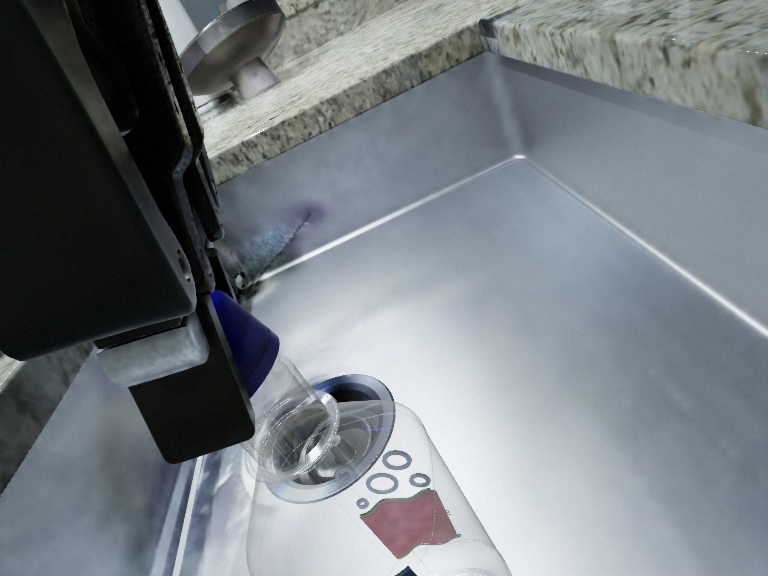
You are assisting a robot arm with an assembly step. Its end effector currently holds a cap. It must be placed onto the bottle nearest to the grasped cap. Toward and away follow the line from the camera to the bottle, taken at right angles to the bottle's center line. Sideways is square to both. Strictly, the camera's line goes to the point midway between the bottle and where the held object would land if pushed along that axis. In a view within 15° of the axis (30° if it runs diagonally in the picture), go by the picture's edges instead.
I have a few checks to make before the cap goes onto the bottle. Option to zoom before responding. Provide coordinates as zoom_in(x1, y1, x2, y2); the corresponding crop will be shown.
zoom_in(160, 280, 350, 470)
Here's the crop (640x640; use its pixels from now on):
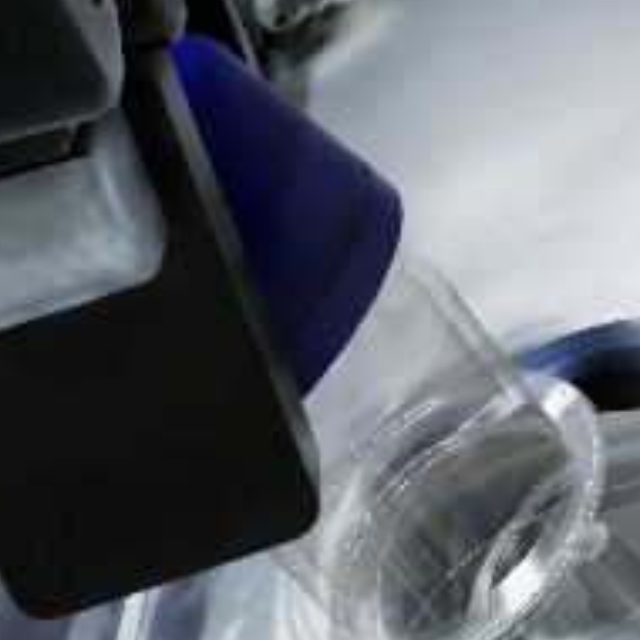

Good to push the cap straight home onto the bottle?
Not yet. Swing the cap's top 11° right and 10° to the near side, pivoting on its leading end. Shift the cap 0.0012 m right and 0.0020 m to the near side. Then slide it straight on.
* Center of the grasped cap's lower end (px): [267, 332]
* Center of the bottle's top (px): [316, 366]
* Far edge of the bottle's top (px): [266, 308]
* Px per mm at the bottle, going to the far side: 6.4
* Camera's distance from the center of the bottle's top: 14.0 cm
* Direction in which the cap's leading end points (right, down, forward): [0.62, 0.65, 0.43]
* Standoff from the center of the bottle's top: 0.0044 m
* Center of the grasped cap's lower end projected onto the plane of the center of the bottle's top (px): [296, 366]
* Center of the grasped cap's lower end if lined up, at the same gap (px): [287, 331]
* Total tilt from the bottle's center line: 14°
